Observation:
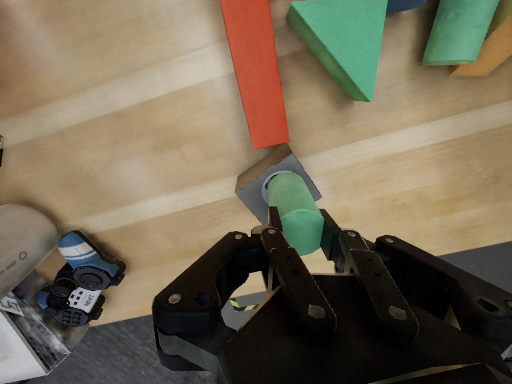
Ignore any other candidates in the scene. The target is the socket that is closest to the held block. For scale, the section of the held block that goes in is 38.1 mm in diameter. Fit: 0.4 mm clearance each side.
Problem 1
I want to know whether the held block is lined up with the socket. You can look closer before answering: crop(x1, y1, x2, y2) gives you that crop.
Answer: crop(230, 130, 360, 260)
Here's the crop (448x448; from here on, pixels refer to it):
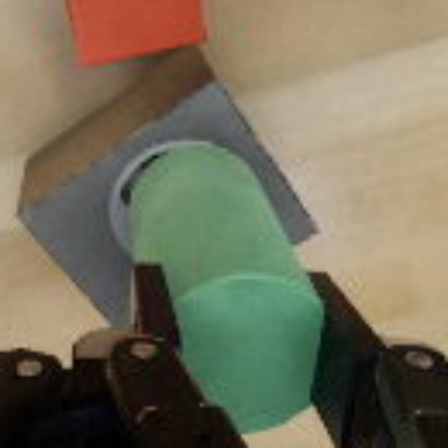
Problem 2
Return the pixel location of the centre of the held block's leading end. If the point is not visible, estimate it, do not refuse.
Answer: [194, 205]
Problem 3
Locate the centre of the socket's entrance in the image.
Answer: [183, 209]
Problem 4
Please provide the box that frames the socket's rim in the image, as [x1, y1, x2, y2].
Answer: [117, 147, 249, 266]
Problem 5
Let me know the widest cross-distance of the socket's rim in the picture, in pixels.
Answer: 132 px
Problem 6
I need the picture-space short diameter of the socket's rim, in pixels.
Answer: 118 px
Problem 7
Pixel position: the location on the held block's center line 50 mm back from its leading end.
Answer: [221, 296]
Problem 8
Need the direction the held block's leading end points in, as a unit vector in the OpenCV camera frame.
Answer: [0.00, -0.43, 0.90]
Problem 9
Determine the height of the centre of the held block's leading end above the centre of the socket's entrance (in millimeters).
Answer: 3.5 mm
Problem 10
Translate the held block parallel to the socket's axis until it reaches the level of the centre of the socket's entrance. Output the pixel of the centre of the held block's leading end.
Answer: [193, 200]
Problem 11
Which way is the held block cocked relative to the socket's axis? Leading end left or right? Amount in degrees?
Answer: 0°
